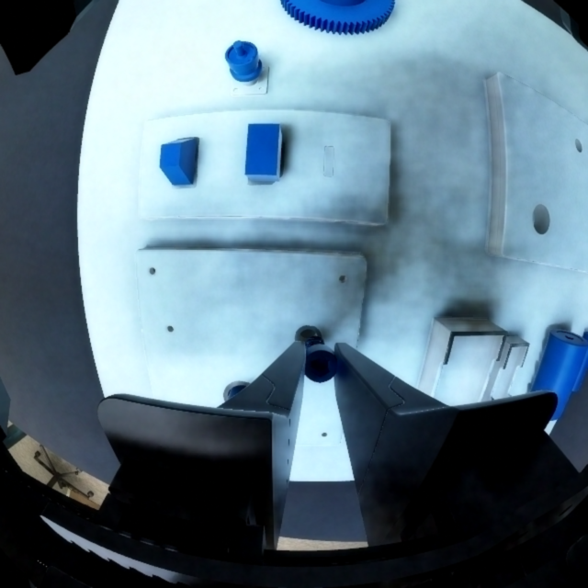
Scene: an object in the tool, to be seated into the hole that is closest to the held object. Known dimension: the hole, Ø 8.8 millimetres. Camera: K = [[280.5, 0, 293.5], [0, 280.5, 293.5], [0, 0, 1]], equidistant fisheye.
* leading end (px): (315, 344)
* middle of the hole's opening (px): (308, 337)
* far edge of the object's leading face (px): (316, 352)
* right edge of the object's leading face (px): (324, 343)
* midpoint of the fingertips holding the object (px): (315, 354)
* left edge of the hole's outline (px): (298, 339)
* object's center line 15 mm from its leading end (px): (317, 355)
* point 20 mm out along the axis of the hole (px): (310, 357)
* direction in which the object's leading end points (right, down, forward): [0.00, -0.12, 0.99]
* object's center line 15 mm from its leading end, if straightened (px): (317, 359)
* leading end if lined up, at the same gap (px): (308, 341)
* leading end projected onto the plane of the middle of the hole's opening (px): (314, 340)
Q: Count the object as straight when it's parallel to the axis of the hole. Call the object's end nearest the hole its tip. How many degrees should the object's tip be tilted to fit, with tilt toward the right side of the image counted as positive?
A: 2°
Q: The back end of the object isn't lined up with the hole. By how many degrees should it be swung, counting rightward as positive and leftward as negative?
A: -2°
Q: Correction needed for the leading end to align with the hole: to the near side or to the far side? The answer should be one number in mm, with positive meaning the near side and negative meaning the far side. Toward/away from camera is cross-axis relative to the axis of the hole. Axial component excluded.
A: 2
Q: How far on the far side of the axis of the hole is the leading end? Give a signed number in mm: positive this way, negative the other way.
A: 2
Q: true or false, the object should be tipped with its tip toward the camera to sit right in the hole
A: true
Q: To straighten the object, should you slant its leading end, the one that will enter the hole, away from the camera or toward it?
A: toward
